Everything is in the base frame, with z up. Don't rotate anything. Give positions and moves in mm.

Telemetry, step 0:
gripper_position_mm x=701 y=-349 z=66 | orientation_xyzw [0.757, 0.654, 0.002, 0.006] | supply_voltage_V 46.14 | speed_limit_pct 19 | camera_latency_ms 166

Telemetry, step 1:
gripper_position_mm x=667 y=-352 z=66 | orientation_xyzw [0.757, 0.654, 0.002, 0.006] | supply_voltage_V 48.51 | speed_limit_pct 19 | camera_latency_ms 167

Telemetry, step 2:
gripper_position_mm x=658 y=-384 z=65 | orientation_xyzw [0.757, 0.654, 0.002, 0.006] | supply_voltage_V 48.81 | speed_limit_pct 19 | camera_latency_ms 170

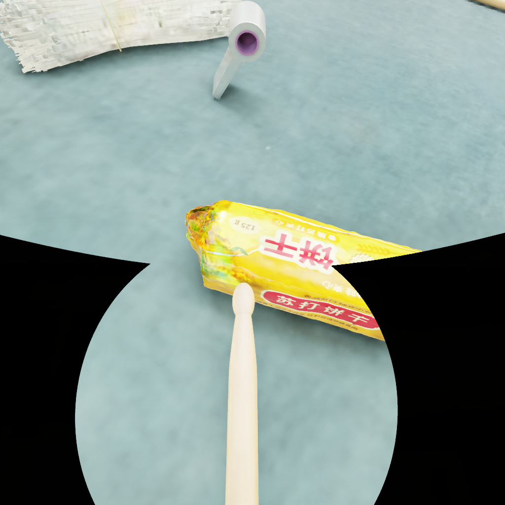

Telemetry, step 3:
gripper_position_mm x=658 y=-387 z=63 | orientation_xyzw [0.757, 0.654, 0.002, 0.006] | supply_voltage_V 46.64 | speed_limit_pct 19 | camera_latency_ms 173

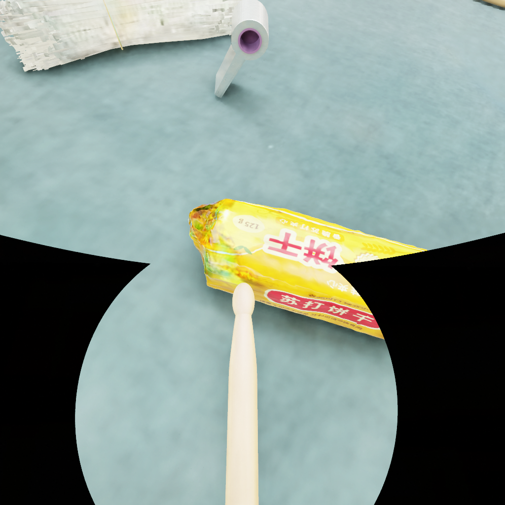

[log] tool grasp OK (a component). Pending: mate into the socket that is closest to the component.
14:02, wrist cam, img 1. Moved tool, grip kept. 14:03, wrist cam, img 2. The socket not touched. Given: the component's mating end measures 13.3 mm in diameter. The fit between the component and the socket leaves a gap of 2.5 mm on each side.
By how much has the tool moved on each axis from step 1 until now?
x=-9 y=-35 z=-3

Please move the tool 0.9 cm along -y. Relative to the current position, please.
x=0 y=-9 z=0

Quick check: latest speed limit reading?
19%
